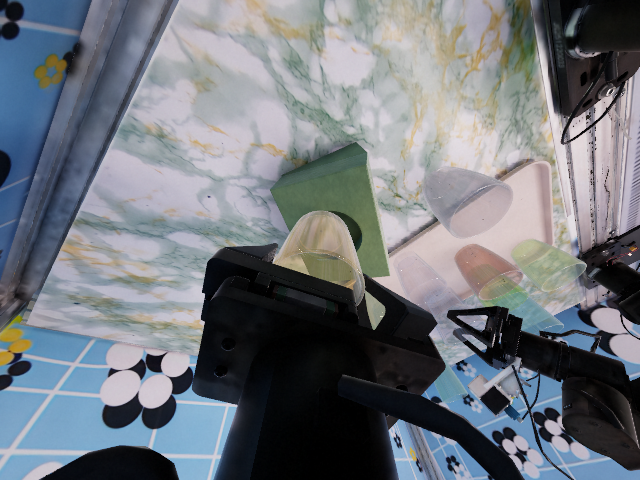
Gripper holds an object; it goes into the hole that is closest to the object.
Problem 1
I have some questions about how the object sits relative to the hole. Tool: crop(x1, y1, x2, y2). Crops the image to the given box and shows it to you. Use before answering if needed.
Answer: crop(250, 160, 390, 300)
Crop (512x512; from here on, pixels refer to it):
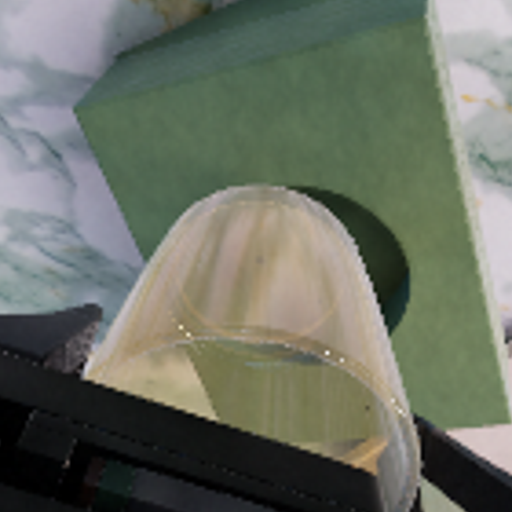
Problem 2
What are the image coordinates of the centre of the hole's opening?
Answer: (300, 281)
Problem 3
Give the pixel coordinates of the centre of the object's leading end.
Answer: (260, 268)
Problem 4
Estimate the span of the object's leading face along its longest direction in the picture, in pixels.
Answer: 191
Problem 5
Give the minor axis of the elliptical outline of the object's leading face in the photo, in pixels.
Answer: 161
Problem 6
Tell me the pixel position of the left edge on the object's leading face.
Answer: (166, 247)
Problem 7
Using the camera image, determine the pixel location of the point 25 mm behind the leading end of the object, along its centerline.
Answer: (255, 320)
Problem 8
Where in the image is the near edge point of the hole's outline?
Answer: (329, 190)
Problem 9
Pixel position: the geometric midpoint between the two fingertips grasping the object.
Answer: (250, 383)
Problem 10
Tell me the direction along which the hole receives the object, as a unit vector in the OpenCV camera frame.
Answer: [0.19, -0.58, 0.79]
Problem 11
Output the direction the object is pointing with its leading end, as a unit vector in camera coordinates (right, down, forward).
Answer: [0.06, -0.56, 0.82]
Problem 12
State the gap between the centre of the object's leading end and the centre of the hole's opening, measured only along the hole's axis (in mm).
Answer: 13.0
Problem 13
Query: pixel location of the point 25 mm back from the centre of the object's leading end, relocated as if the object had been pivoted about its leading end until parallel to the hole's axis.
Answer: (242, 322)
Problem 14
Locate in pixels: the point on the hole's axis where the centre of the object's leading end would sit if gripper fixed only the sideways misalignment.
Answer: (294, 307)
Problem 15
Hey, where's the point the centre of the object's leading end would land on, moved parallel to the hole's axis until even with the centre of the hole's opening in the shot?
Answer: (268, 244)
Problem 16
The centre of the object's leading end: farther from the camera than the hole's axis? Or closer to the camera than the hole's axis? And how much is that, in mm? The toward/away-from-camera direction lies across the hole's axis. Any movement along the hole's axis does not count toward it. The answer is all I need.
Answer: 9.9 mm closer
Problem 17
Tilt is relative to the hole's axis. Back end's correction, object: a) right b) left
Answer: b
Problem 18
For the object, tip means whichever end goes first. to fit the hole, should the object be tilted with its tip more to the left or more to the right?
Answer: right
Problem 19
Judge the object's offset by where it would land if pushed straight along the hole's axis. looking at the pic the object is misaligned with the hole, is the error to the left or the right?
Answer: to the left
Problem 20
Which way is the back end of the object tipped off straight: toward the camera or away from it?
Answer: The back end is tipped toward the camera.
